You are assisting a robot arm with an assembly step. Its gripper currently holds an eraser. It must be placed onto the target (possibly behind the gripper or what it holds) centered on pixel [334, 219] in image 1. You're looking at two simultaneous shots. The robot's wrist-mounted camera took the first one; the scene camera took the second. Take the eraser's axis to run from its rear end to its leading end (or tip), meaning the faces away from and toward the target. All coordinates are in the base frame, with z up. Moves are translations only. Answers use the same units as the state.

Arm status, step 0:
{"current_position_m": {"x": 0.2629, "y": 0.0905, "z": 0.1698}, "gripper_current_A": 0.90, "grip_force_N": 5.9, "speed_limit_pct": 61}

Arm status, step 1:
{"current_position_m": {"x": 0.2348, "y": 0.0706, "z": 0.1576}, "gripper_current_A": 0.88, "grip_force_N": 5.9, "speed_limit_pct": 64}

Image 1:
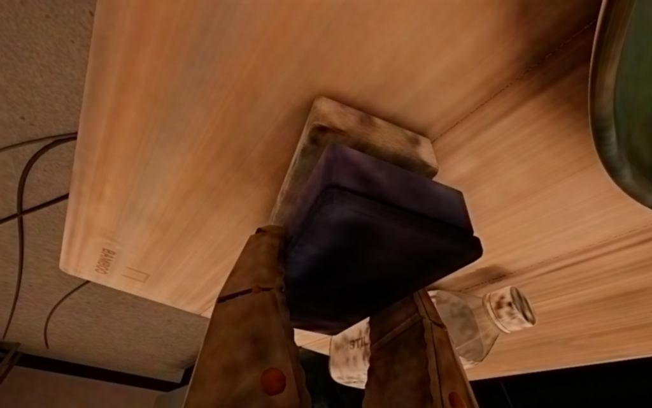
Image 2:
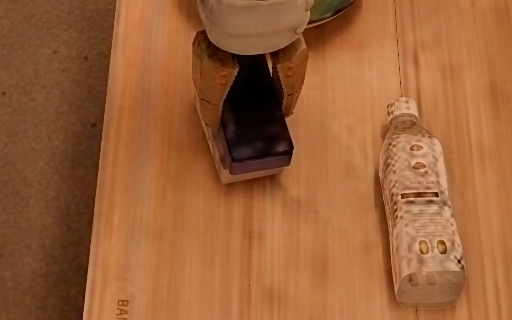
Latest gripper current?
0.88 A

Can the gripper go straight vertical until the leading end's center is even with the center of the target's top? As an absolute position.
{"x": 0.2348, "y": 0.0706, "z": 0.1450}

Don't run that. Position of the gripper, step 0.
{"x": 0.2629, "y": 0.0905, "z": 0.1698}

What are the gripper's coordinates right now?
{"x": 0.2348, "y": 0.0706, "z": 0.1576}
